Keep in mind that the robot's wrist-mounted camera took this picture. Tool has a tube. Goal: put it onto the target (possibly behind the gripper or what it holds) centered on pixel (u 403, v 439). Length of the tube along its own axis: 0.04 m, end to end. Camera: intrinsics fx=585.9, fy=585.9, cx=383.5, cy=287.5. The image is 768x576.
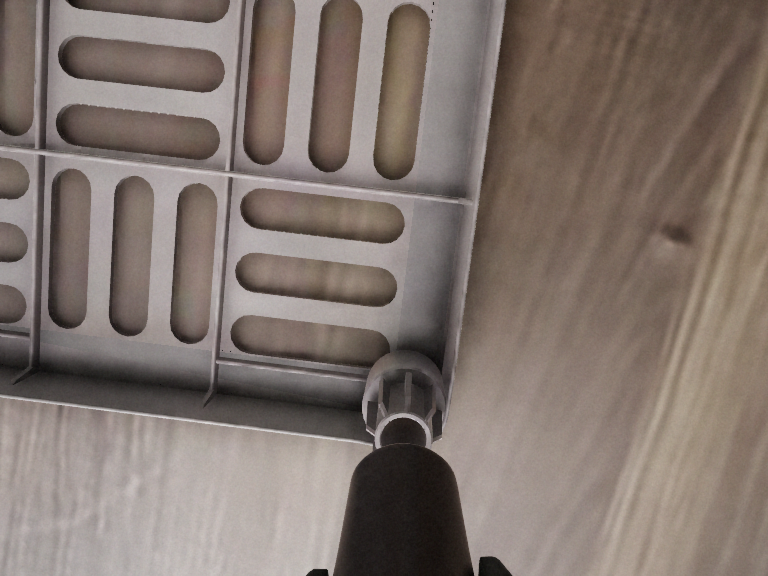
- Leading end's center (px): (403, 484)
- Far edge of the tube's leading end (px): (402, 525)
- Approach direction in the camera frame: [0.04, -0.14, 0.99]
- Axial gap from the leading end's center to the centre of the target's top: 18.8 mm
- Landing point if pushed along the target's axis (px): (404, 447)
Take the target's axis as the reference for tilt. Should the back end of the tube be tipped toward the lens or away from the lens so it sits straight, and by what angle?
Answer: Toward the lens, 12.8°
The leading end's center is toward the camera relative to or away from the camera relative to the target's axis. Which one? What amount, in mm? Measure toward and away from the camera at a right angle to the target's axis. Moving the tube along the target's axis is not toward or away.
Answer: Away, 2.1 mm
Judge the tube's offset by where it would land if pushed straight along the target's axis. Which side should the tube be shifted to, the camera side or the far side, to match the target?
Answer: The camera side, 2.1 mm.
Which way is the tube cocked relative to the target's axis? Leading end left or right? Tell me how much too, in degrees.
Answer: Left, 0.6°
